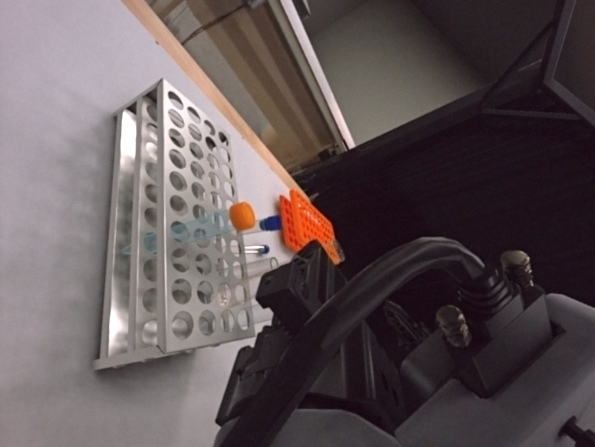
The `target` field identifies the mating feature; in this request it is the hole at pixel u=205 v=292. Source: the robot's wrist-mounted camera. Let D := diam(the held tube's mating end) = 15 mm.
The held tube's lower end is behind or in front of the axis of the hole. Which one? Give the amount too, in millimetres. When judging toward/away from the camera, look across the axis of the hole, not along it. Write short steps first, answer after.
Leading end at x=219, y=301, hole at x=205, y=292
Gap along the axis ≈ 17.1 mm
Pushed straight in, it lands at x=202, y=306
Its miss has a component of 5.7 px toward the viewer
Scale that way ≈ 0.93 px/mm
Offset = 5.7 / 0.93 = 6.1 mm
So: In front, 6.1 mm
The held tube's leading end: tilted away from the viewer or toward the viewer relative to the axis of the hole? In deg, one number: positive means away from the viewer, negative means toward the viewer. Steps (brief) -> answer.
Leading end at x=219, y=301
50 mm back along its center line: x=275, y=277
If it were straight, that would be at x=276, y=285
The difference has a component of 1.6 px away from the viewer
At about 0.69 px/mm, that's 1.6 / 0.69 = 2.3 mm
Its rear end leans asin(2.3 / 50) = 3° that way, so its leading end points toward the viewer
So: -3
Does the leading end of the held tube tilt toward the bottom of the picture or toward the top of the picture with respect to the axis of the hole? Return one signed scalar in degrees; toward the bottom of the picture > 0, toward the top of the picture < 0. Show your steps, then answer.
Leading end at x=219, y=301
50 mm back along its center line: x=275, y=277
If it were straight, that would be at x=276, y=285
The difference has a component of 8.6 px toward the top of the picture
At about 1.47 px/mm, that's 8.6 / 1.47 = 5.9 mm
Its rear end leans asin(5.9 / 50) = 7° that way, so its leading end points toward the bottom of the picture
So: 7
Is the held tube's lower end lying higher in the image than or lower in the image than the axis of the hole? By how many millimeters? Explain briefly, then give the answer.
Leading end at x=219, y=301, hole at x=205, y=292
Gap along the axis ≈ 17.1 mm
Pushed straight in, it lands at x=202, y=306
Its miss has a component of 12.3 px toward the bottom of the picture
Scale that way ≈ 1.29 px/mm
Offset = 12.3 / 1.29 = 9.5 mm
So: Lower, 9.5 mm
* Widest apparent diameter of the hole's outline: 23 px
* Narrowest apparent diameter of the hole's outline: 16 px
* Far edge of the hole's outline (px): x=213, y=290
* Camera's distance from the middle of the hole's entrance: 23.2 cm
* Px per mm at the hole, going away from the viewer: 0.9
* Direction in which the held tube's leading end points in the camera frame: [-0.86, 0.42, 0.28]
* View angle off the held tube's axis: 52°
